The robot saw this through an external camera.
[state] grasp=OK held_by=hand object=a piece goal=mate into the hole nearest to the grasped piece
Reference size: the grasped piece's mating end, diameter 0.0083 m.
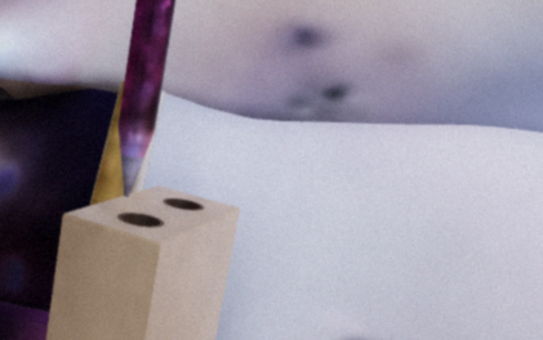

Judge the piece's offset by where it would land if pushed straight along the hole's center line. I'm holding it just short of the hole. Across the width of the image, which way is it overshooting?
To the left.
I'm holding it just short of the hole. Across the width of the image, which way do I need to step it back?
To the right.
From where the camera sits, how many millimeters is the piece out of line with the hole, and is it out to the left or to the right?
3.9 mm, to the left
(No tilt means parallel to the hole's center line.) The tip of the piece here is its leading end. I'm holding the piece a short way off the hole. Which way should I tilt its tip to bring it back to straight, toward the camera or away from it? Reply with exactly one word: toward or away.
away
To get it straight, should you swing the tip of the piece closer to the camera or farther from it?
farther
